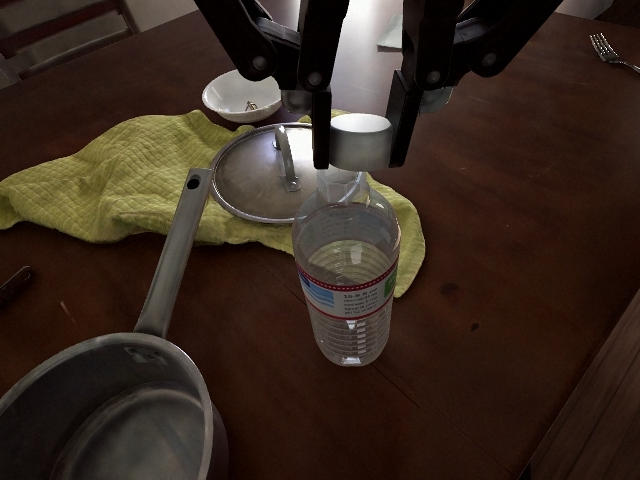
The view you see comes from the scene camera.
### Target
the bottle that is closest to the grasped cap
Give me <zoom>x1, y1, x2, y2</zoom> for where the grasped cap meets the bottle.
<zoom>280, 100, 430, 250</zoom>
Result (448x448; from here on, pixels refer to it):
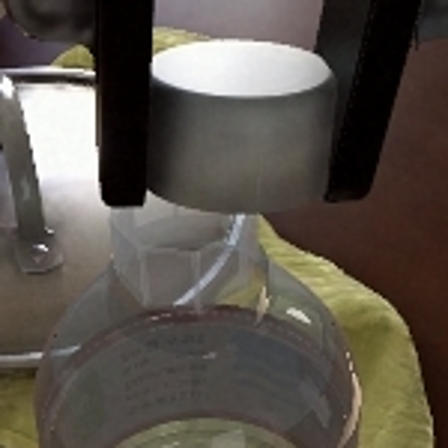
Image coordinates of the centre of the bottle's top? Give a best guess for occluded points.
(183, 206)
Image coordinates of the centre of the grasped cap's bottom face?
(233, 175)
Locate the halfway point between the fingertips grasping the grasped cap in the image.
(230, 171)
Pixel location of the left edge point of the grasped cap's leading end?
(136, 173)
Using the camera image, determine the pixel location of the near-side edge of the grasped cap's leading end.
(239, 215)
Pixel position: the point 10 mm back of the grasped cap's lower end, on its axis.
(237, 111)
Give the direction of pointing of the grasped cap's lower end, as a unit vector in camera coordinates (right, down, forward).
[0.00, 0.82, 0.57]
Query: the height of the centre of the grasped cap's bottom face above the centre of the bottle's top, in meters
0.0082
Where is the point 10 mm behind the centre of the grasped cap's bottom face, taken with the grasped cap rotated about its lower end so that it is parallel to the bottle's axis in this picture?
(232, 121)
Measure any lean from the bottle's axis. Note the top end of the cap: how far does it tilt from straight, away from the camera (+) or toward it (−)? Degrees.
16°
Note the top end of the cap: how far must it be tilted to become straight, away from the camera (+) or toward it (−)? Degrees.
-16°
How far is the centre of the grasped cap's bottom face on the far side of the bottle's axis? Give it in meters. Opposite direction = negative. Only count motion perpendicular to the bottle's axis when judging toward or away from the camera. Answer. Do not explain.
-0.0028
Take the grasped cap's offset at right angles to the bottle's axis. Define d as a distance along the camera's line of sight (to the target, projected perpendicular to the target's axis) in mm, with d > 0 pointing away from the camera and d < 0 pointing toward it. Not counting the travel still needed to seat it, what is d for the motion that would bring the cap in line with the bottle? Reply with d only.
2.8
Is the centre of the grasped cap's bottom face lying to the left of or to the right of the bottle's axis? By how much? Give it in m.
0.0082 m right
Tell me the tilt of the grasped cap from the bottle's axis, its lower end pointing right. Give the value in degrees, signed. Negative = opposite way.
-5
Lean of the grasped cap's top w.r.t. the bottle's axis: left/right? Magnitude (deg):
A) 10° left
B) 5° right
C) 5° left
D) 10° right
B
